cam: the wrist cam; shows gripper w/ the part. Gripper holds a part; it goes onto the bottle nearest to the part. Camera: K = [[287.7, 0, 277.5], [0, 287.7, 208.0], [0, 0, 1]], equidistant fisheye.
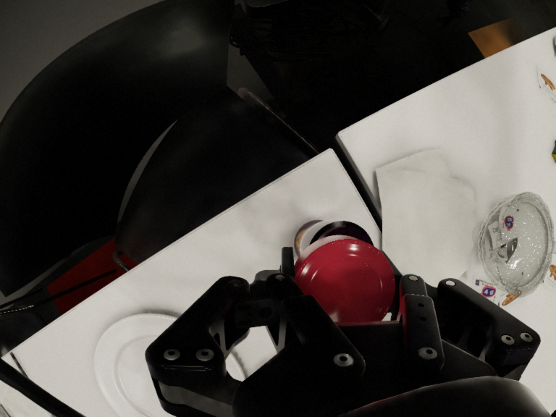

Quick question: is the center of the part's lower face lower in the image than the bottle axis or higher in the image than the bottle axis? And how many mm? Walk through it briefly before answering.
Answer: Leading end at [337, 281], bottle at [346, 258]
Gap along the axis ≈ 35.3 mm
Pushed straight on, it lands at [323, 269]
Its miss has a component of 10.3 px down in the image
Scale that way ≈ 1.5 px/mm
Offset = 10.3 / 1.5 = 6.9 mm
Answer: Lower, 6.9 mm
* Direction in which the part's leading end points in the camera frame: [0.02, 0.00, 1.00]
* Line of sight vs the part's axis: 18°
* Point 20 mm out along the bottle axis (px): [355, 263]
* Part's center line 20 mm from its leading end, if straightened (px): [348, 290]
